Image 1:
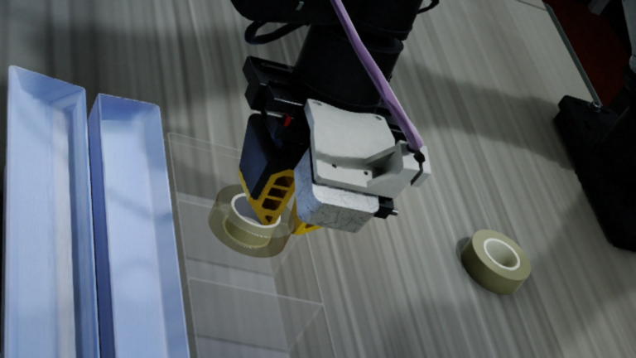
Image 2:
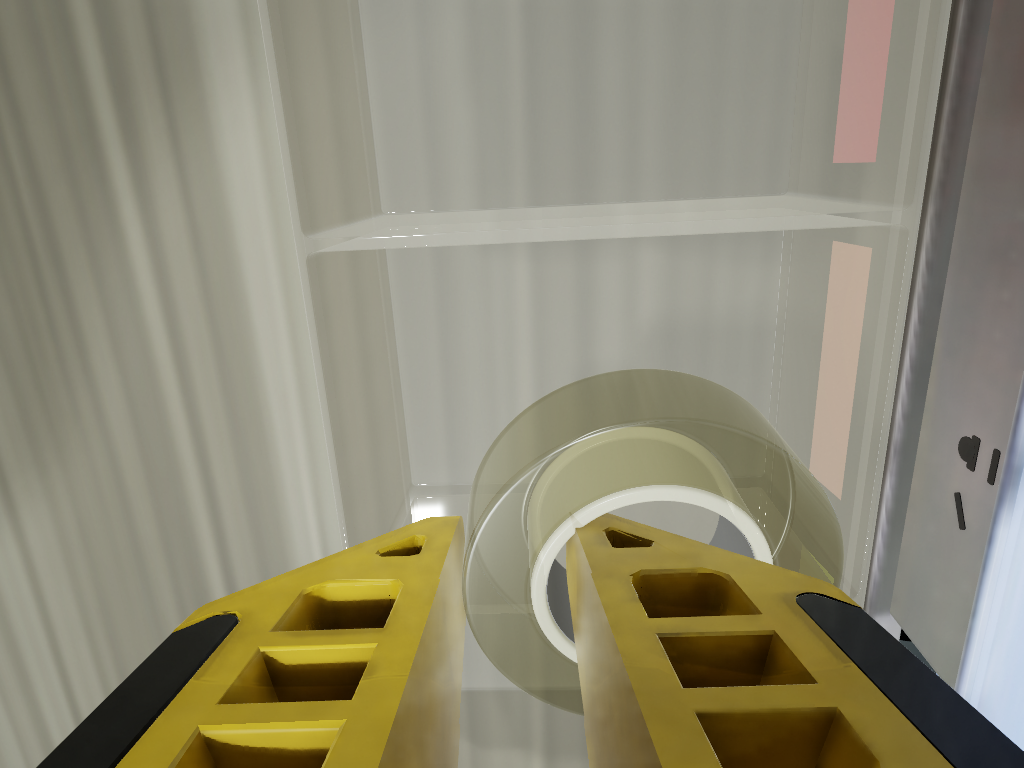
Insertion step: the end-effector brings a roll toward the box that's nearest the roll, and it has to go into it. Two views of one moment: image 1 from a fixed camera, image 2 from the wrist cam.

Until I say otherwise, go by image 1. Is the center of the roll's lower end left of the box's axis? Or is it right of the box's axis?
Left

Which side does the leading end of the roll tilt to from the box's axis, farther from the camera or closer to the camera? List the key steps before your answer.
Leading end at (246, 230)
10 mm back along its center line: (252, 219)
If it were straight, that would be at (253, 220)
The difference has a component of 0.5 px farther from the camera
At about 0.93 px/mm, that's 0.5 / 0.93 = 0.5 mm
Its back end leans asin(0.5 / 10) = 3° that way, so its leading end points closer to the camera
Answer: Closer

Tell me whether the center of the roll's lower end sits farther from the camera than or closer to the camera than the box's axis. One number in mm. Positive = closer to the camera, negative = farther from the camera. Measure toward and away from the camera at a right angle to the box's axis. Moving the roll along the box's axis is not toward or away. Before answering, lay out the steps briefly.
Image 1: leading end at (246, 230), box at (249, 251)
Image 2: leading end at (630, 516), box at (600, 438)
Let g be the gap along the axis, d the offset away from image 1's camera, and s the offset to the right in image 1
s ≈ -8.8 mm
In image 1 it looks 10.5 mm out along the axis: 0.79 g + 0.62 d = 10.5
In image 2 it looks 2.0 mm across the axis (right is positive): -0.64 d - 0.77 s = 2.0
Solving: g = 7.4 mm, d = 7.5 mm
Answer: -7.5

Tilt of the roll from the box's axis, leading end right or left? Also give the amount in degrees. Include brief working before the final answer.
Leading end at (246, 230)
10 mm back along its center line: (252, 219)
If it were straight, that would be at (253, 220)
The difference has a component of 1.4 px left
At about 1.55 px/mm, that's 1.4 / 1.55 = 0.9 mm
Its back end leans asin(0.9 / 10) = 5° that way, so its leading end points right
Answer: 5° right
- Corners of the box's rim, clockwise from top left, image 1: (177, 200), (305, 229), (322, 303), (188, 276)
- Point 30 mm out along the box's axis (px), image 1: (269, 219)
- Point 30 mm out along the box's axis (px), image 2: (621, 532)
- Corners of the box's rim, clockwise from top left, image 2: (302, 251), (912, 222), (858, 600), (357, 608)
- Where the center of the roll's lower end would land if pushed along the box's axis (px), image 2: (624, 494)
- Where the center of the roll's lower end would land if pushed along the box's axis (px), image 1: (241, 238)

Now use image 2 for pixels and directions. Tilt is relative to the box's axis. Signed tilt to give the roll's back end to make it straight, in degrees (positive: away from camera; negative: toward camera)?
-6°

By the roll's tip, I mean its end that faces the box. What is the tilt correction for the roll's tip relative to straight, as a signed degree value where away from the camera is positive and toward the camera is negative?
+6°
